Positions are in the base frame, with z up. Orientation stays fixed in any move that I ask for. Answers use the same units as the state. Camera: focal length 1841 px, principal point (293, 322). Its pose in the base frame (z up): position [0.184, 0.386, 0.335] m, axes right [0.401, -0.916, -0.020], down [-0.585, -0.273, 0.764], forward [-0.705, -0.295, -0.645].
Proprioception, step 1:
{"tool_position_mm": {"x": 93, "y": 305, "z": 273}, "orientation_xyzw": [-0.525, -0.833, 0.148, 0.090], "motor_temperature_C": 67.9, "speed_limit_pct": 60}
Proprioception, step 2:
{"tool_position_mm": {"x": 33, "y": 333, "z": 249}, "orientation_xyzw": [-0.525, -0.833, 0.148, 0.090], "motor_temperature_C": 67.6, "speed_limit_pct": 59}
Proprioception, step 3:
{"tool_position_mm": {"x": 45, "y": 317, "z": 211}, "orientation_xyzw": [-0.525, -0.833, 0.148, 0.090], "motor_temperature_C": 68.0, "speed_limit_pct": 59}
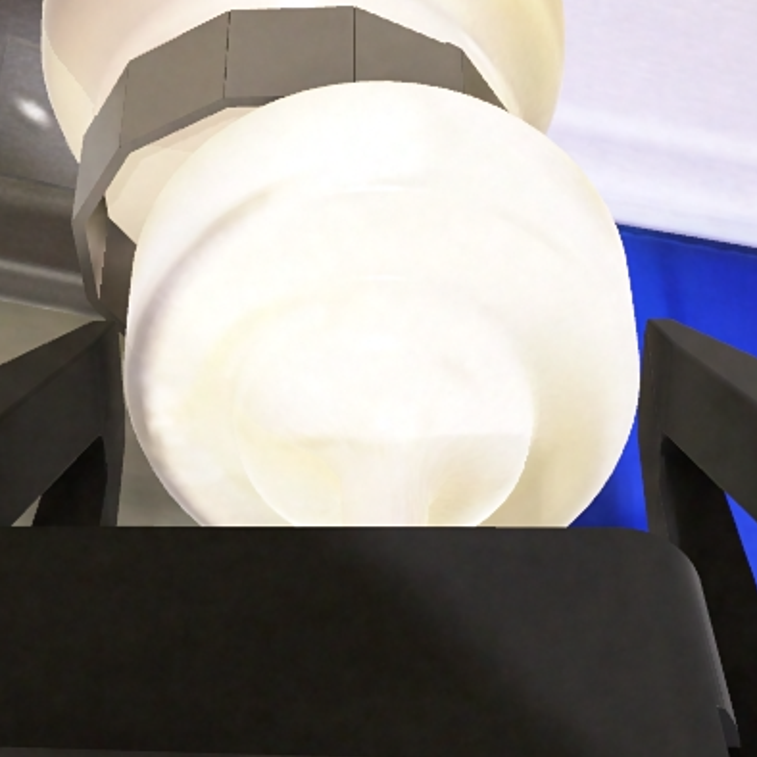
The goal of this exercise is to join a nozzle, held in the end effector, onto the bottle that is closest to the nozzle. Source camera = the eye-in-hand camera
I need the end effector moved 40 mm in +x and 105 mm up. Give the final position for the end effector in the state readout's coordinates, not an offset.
{"x": 85, "y": 317, "z": 316}
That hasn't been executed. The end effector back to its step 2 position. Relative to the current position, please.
{"x": -12, "y": 16, "z": 38}
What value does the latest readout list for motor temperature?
68.0 C
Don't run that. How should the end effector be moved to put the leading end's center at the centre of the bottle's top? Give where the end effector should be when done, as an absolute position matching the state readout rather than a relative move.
{"x": 42, "y": 325, "z": 205}
